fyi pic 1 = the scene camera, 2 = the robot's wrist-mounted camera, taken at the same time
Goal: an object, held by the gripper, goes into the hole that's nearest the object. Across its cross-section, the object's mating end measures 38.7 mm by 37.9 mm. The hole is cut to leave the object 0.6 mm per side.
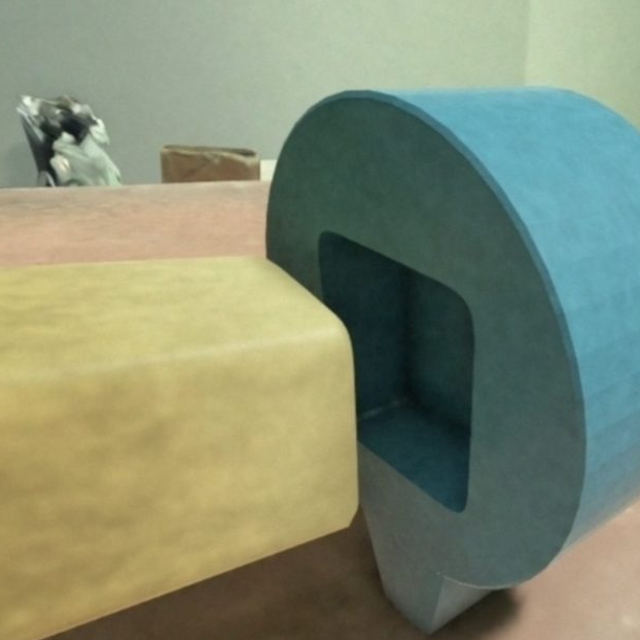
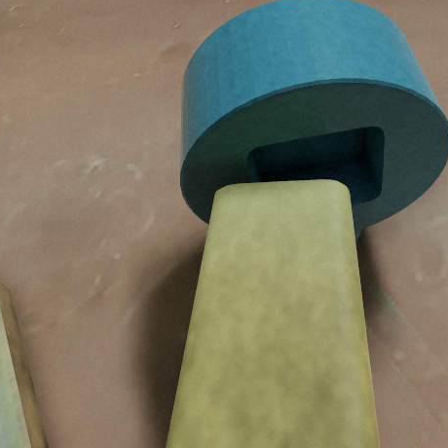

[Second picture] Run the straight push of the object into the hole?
Not yet. Swing the object's tail end 9° to the right and 4° away from the viewer, pivoting on its leading end. Shift the object 11.3 mm to the right and 4.5 mm toward the viewer. Then guide it straight in.

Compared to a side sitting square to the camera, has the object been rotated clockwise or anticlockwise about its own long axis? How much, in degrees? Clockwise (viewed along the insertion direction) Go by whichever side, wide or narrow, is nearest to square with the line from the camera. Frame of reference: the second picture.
8° anticlockwise
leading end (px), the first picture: [316, 388]
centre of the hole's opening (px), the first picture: [391, 375]
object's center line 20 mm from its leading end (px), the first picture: [191, 413]
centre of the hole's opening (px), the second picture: [319, 176]
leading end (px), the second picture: [287, 215]
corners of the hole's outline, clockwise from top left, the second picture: [243, 149], [385, 122], [381, 199], [264, 221]
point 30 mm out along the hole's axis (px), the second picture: [341, 277]
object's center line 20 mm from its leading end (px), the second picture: [285, 284]
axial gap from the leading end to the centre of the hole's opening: 7.9 mm
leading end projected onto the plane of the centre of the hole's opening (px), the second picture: [283, 192]
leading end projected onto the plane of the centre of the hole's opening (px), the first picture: [355, 374]

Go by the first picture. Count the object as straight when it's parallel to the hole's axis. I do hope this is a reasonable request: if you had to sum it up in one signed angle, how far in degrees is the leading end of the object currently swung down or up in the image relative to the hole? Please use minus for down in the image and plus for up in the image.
-8°
